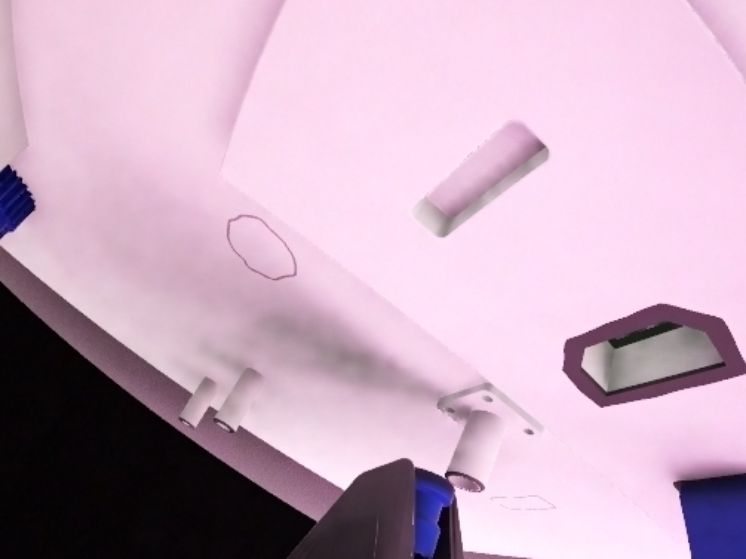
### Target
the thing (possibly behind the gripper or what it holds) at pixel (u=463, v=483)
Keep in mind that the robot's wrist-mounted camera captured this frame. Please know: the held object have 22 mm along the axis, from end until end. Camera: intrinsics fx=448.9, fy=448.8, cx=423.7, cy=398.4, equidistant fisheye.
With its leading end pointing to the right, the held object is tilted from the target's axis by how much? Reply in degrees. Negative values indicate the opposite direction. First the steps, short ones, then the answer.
Leading end at [422, 479]
10 mm back along its center line: [406, 527]
If it were straight, that would be at [401, 525]
The difference has a component of 4.9 px to the right
At about 5.33 px/mm, that's 4.9 / 5.33 = 0.9 mm
Its back end leans asin(0.9 / 10) = 5° that way, so its leading end points to the left
So: -5
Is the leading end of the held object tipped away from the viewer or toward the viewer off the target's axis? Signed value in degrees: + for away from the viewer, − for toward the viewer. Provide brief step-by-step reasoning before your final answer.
If it were straight, the held object would be seen about 73° from end-on
It's seen about 73° from end-on
Its back end leans 73 - 73 = 0°
So: 0
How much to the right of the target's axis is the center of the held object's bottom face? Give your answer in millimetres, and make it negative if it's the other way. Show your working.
Leading end at [422, 479], target at [463, 483]
Gap along the axis ≈ 2.5 mm
Pushed straight on, it lands at [427, 468]
Its miss has a component of 40.0 px to the left
Scale that way ≈ 5.09 px/mm
Offset = 40.0 / 5.09 = 7.9 mm
So: -7.9
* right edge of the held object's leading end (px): [455, 489]
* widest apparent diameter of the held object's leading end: 70 px
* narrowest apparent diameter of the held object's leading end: 21 px
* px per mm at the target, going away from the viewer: 1.6
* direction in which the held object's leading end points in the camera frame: [0.29, -0.84, 0.46]
